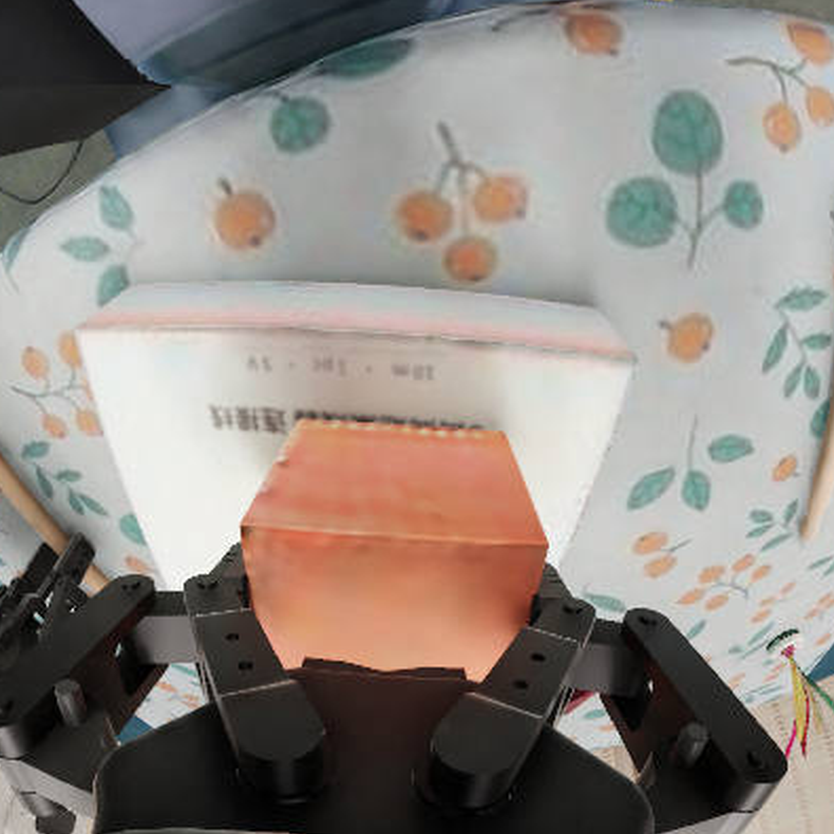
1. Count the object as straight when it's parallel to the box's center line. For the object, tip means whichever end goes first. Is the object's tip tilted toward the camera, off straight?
No.

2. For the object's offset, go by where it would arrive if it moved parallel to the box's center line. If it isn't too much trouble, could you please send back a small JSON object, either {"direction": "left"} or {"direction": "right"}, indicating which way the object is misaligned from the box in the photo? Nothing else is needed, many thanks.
{"direction": "right"}

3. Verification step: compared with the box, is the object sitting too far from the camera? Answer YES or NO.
NO

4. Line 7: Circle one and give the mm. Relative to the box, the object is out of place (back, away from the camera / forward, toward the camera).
Forward, toward the camera, 18.6 mm

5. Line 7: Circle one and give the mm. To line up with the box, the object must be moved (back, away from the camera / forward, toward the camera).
Back, away from the camera, 18.6 mm
